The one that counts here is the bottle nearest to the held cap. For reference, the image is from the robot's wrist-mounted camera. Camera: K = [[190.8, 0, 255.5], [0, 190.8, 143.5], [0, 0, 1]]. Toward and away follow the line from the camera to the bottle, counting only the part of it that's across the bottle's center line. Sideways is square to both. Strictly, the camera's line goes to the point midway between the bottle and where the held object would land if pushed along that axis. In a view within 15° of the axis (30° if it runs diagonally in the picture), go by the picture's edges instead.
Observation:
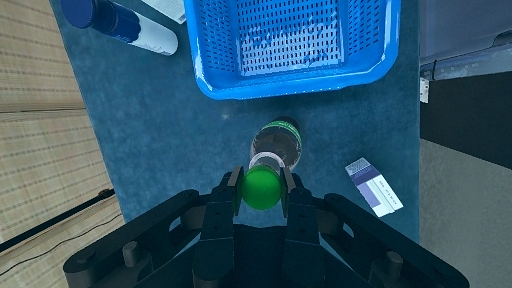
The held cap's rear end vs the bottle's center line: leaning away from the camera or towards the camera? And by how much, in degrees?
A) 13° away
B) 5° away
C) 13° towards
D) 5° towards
C
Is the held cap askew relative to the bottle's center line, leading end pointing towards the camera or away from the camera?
away
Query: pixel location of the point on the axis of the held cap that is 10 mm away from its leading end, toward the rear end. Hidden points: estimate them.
(261,187)
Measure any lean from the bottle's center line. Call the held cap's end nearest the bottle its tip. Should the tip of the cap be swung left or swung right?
It should be swung right.
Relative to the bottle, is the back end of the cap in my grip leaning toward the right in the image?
Yes
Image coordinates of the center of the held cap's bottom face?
(261,183)
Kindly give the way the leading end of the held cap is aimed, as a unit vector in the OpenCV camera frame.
[0.04, -0.06, 1.00]
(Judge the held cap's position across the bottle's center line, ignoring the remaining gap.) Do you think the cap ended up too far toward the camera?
No
